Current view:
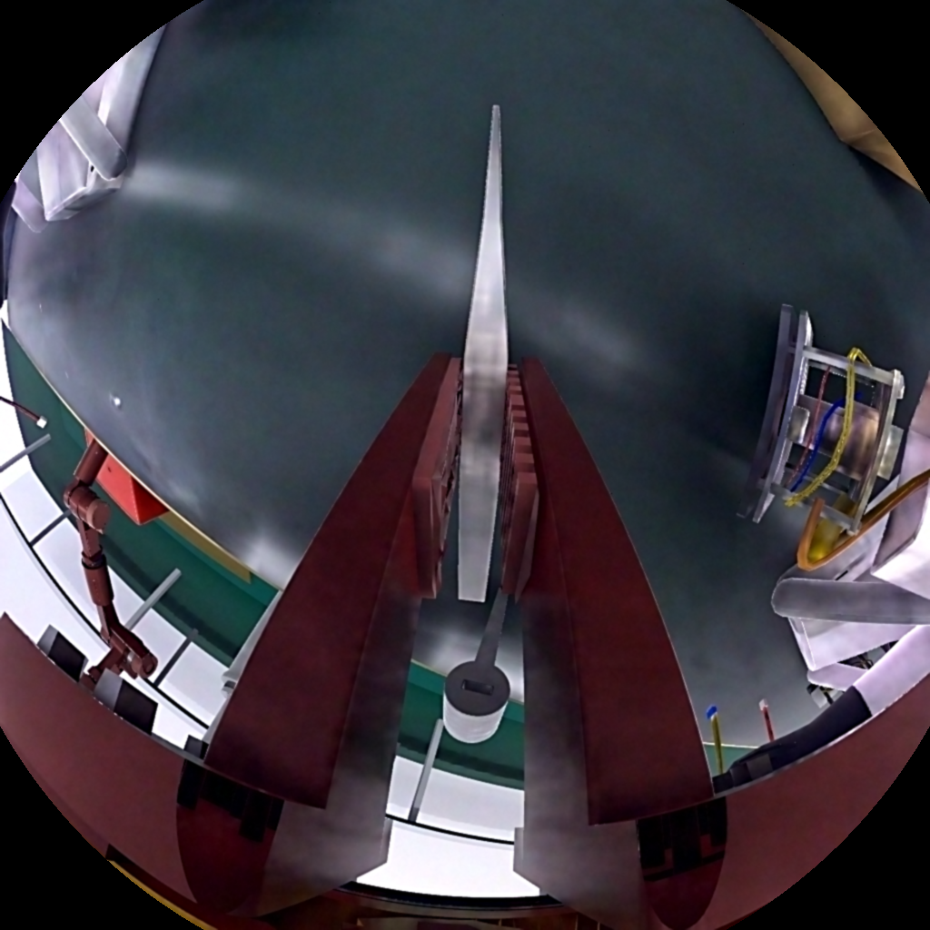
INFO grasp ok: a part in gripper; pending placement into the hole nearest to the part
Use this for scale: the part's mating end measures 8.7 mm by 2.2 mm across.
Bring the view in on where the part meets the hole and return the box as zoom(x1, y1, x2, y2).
zoom(350, 480, 640, 770)
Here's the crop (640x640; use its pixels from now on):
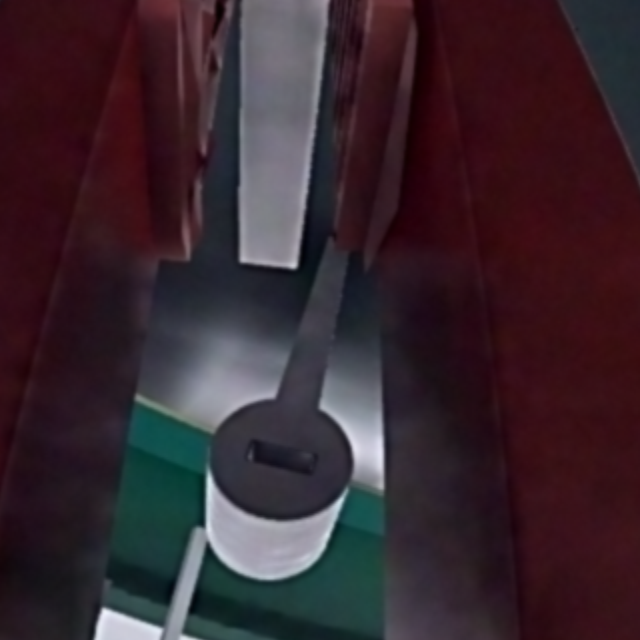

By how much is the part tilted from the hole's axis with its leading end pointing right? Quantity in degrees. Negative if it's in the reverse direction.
1

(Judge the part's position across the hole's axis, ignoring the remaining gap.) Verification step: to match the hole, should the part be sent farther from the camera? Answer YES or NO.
NO

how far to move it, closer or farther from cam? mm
closer, 14.7 mm

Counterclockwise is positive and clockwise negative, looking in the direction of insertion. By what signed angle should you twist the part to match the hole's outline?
-8°

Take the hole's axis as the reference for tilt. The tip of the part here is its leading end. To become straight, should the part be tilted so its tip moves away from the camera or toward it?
It should be tilted so its tip moves toward the camera.

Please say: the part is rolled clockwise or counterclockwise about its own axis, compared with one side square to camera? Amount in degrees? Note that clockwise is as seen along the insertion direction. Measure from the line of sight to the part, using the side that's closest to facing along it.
clockwise, 3°

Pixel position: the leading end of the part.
(268, 259)

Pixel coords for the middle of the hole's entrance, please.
(281, 457)

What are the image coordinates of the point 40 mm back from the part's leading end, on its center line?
(285, 48)

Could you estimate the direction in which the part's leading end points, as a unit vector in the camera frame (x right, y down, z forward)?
[-0.03, 0.83, 0.56]

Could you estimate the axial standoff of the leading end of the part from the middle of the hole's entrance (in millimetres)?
34.1 mm

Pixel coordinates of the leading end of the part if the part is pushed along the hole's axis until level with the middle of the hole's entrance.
(255, 380)
